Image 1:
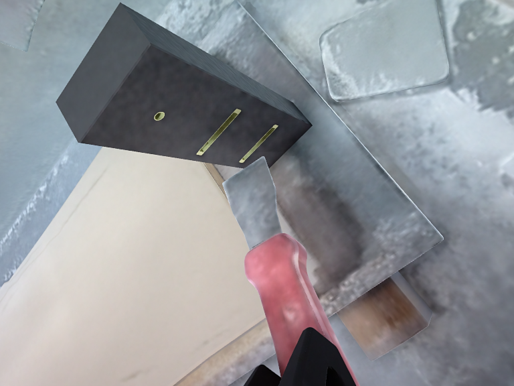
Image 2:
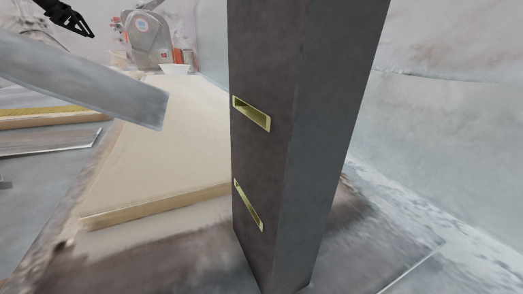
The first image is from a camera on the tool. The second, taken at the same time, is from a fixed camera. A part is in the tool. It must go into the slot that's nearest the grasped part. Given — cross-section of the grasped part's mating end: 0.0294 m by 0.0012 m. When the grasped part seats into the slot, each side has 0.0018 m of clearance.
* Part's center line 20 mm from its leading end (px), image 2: [92, 81]
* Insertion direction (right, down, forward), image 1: [-0.56, -0.76, 0.33]
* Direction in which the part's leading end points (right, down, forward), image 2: [0.78, 0.28, 0.56]

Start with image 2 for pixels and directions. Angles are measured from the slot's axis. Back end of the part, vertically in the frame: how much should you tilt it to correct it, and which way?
27°, down

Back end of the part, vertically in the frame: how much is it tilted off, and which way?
27°, up
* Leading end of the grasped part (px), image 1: [242, 169]

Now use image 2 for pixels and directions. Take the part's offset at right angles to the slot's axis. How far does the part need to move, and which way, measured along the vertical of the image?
2.6 mm toward the bottom
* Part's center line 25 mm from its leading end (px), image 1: [253, 200]
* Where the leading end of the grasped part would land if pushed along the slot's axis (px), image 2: [247, 104]

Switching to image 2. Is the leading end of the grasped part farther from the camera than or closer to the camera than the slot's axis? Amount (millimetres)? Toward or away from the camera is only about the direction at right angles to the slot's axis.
0.4 mm closer
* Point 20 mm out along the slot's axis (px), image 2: [198, 114]
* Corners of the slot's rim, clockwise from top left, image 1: [233, 112], [238, 113], [203, 152], [199, 151]

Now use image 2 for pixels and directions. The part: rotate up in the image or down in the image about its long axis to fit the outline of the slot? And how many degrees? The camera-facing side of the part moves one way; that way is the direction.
12° up

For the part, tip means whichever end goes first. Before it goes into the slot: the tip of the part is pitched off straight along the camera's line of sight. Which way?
Away from the lens

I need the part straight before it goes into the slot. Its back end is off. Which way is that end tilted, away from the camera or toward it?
Toward the camera.
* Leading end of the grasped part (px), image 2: [167, 109]
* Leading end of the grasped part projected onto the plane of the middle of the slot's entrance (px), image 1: [215, 132]
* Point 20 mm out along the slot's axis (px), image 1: [236, 157]
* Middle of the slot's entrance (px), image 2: [247, 110]
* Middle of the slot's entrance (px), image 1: [218, 132]
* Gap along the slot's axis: 30.0 mm
